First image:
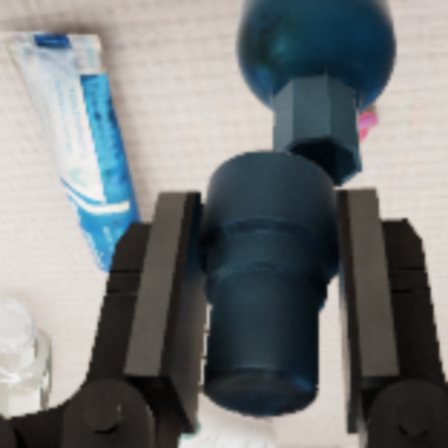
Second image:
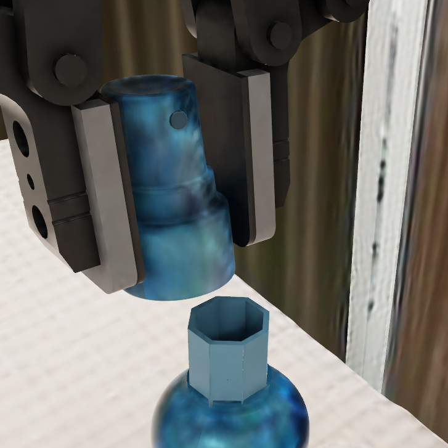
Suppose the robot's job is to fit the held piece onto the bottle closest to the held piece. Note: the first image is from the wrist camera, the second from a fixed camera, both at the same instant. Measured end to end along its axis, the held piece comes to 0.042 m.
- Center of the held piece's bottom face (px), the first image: x=272, y=194
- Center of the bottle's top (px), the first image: x=318, y=164
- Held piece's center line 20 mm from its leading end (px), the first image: x=270, y=281
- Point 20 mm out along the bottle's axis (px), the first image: x=320, y=248
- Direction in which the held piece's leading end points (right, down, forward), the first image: [-0.02, -0.68, 0.74]
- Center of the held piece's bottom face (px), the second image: x=177, y=275
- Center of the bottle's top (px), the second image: x=229, y=319
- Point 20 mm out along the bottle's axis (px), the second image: x=228, y=244
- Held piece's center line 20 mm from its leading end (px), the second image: x=166, y=189
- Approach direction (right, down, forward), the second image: [-0.11, 0.81, 0.57]
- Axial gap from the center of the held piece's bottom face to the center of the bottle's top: 11.7 mm
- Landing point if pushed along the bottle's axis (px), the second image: x=179, y=318
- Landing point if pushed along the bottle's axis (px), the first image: x=273, y=145
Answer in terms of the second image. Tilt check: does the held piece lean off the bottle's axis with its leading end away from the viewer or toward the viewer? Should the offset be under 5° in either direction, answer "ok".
Toward
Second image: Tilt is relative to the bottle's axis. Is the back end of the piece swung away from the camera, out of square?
Yes
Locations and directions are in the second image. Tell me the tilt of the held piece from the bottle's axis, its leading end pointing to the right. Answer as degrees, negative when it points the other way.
3
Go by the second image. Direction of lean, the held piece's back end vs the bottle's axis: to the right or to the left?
Left
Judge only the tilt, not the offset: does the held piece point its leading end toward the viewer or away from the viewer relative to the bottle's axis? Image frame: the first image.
Away
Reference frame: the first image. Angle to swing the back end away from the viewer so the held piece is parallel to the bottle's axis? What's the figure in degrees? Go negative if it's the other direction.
7
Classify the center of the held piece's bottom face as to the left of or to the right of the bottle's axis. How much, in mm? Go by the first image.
9.0 mm left
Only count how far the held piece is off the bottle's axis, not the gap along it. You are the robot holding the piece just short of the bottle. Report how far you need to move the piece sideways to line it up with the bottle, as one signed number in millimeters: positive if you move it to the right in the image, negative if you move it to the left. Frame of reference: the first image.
+9.0 mm
